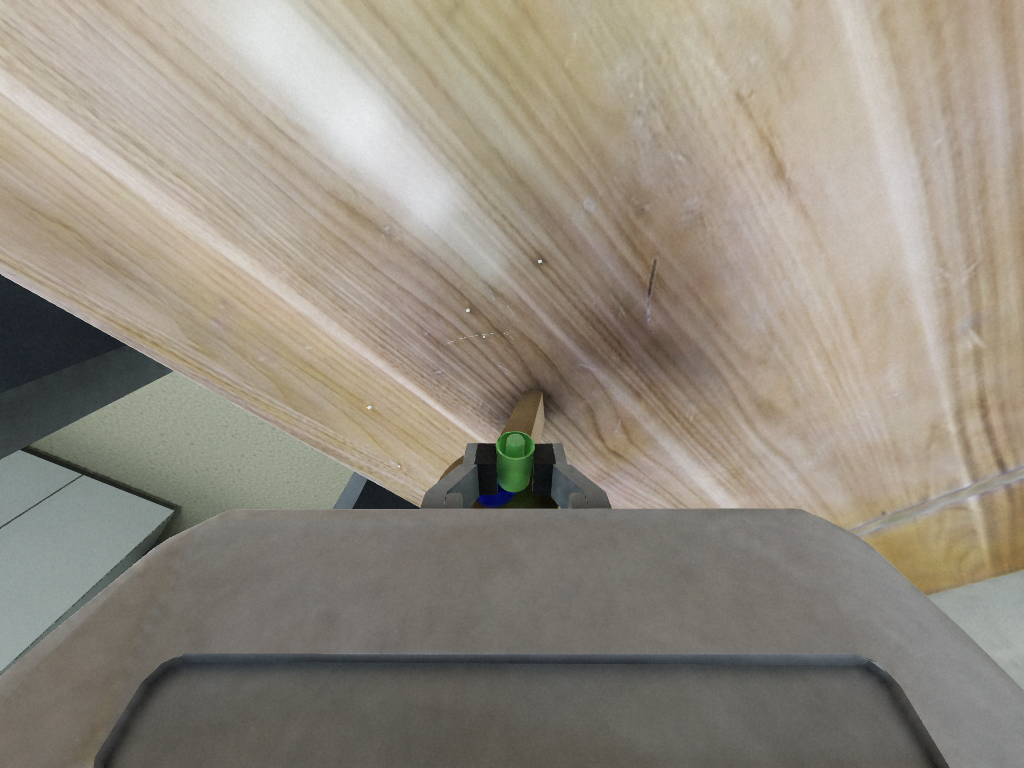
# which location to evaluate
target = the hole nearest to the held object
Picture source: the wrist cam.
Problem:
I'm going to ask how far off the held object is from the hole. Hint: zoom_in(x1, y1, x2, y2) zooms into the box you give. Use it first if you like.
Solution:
zoom_in(430, 400, 570, 540)
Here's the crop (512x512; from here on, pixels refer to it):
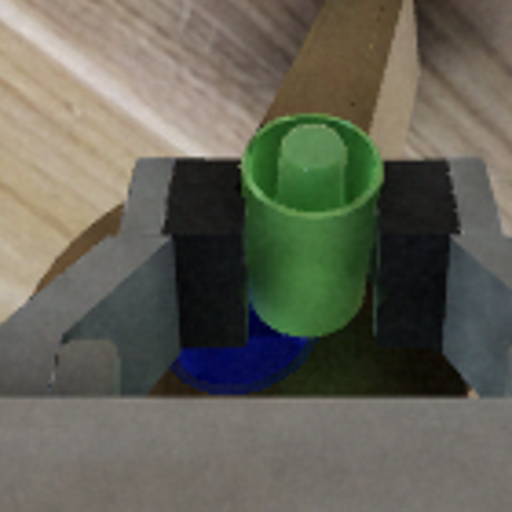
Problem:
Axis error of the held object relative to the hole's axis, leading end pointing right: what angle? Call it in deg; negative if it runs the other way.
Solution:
-8
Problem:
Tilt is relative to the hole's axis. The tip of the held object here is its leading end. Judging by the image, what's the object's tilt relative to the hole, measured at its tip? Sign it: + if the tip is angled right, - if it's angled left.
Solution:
-8°
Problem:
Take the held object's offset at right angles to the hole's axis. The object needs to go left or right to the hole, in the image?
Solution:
Left
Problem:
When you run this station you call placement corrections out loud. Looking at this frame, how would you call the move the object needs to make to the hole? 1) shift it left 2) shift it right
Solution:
1
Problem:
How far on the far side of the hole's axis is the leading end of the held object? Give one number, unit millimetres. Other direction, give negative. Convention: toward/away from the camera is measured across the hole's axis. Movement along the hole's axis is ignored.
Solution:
-2
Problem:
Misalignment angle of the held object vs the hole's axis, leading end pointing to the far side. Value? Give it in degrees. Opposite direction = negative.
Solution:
5
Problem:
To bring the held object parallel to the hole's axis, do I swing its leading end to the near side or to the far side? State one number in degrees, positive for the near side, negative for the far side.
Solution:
5
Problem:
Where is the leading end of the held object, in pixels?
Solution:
[305, 287]
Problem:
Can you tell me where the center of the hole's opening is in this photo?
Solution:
[240, 321]
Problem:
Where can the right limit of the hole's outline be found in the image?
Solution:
[311, 304]
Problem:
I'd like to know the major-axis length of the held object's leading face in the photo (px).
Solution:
118 px
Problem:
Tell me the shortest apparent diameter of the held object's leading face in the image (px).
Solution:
98 px
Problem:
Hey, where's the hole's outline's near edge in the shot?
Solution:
[251, 382]
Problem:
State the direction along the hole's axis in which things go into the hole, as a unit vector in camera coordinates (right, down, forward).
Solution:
[0.12, 0.84, 0.52]
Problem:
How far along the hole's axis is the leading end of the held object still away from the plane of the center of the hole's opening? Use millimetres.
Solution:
6 mm
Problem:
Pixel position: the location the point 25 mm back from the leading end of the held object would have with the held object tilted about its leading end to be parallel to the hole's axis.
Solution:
[280, 148]
